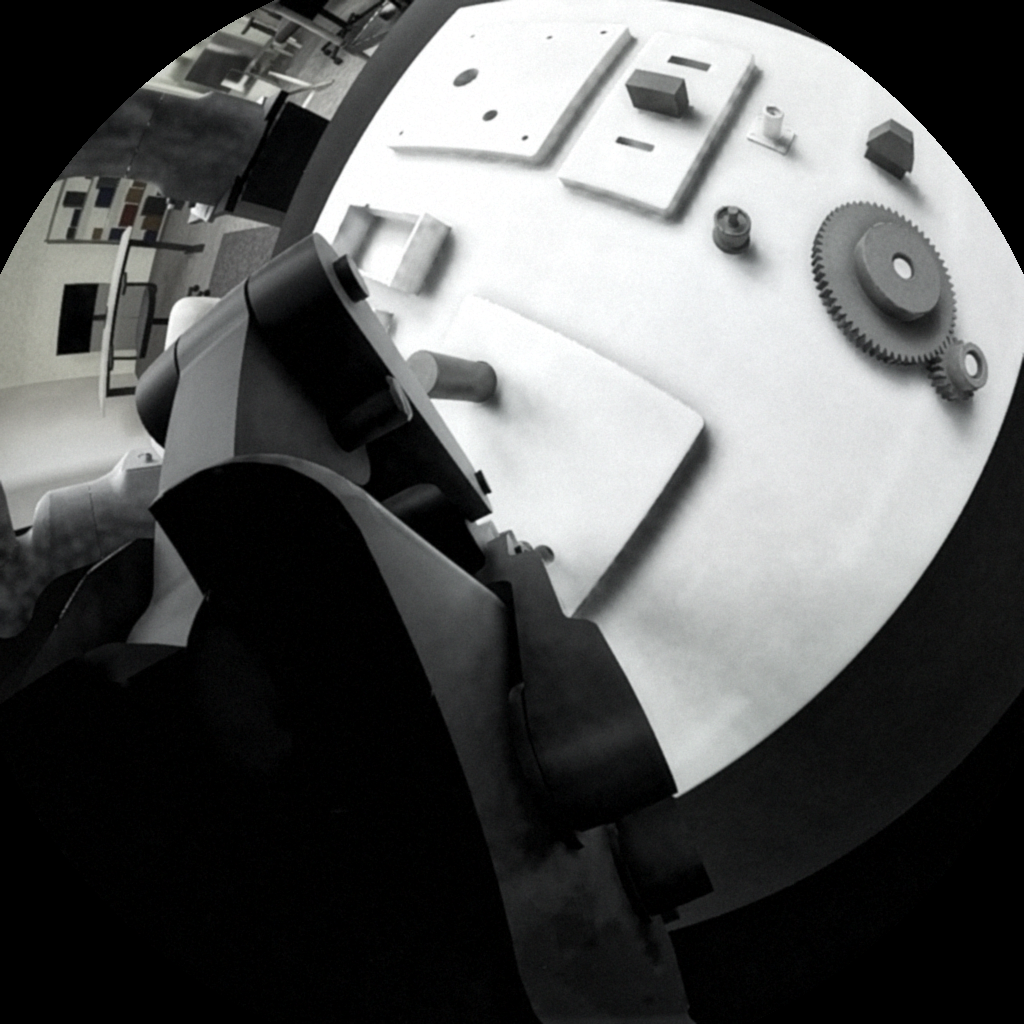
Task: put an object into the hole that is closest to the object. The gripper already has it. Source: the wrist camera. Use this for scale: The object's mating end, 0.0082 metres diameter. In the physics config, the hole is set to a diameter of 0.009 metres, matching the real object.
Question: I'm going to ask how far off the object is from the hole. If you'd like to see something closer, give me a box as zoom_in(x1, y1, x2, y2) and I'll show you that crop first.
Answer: zoom_in(460, 490, 560, 590)
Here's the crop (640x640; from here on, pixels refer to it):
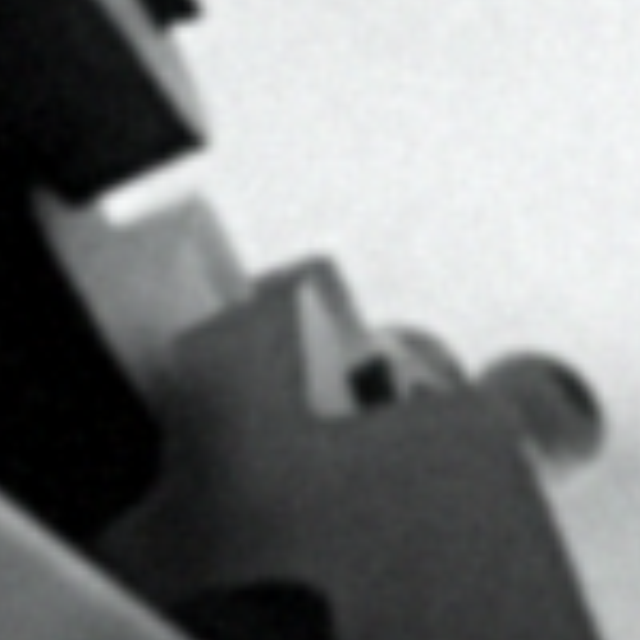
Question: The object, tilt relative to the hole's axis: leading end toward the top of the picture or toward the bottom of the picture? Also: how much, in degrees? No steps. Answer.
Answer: up, 3°
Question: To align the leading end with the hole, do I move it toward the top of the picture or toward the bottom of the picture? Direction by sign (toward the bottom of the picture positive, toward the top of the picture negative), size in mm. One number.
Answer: 3.7
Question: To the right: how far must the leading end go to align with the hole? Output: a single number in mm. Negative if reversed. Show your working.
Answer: Leading end at (405, 385), hole at (533, 424)
Gap along the axis ≈ 6.8 mm
Pushed straight in, it lands at (454, 354)
Its miss has a component of 81.4 px to the left
Scale that way ≈ 15.32 px/mm
Offset = 81.4 / 15.32 = 5.3 mm
=> 5.3
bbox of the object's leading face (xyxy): [338, 320, 473, 450]
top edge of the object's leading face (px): (405, 319)
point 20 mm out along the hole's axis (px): (388, 534)
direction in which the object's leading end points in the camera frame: [0.30, -0.27, 0.92]
